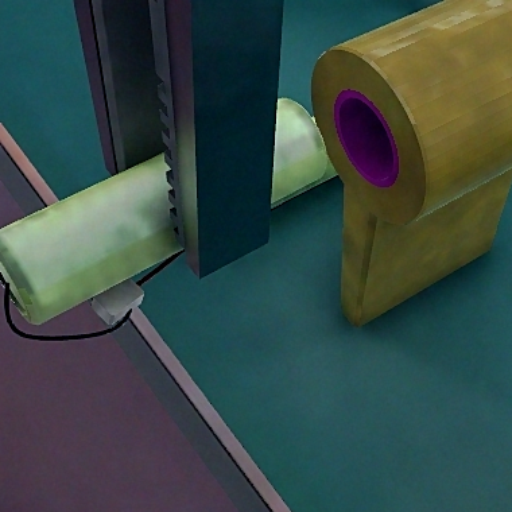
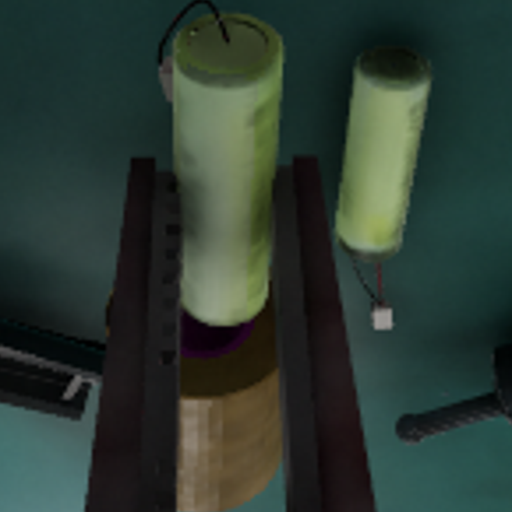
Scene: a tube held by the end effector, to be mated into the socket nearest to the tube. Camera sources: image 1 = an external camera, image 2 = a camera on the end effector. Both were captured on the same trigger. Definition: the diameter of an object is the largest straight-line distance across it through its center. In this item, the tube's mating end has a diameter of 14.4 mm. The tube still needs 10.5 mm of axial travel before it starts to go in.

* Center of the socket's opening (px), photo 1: (365,139)
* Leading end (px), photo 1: (305,136)
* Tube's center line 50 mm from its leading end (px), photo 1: (18,277)
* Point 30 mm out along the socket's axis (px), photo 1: (214,212)
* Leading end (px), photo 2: (222,293)
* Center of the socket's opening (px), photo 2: (201,313)
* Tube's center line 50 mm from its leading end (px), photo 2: (227,52)
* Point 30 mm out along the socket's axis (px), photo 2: (203,195)
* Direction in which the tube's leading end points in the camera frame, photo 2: [0.03, 0.77, 0.63]
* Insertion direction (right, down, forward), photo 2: [0.02, 0.75, 0.66]
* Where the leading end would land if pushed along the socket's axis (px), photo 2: (220,331)
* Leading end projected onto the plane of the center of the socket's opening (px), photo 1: (355,112)

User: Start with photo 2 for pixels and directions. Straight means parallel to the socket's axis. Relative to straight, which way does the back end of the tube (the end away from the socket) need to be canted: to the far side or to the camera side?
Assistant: Camera side

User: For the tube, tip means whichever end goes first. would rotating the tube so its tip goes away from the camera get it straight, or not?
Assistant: yes

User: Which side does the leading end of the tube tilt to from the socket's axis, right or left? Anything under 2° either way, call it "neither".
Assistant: neither

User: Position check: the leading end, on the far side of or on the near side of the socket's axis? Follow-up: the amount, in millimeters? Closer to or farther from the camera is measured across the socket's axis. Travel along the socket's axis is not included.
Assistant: Near side, 3.6 mm

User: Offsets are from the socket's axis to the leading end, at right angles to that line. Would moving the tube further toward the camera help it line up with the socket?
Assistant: No

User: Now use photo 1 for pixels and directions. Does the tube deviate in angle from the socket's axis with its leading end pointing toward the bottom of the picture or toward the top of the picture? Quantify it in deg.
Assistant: Up, 1°
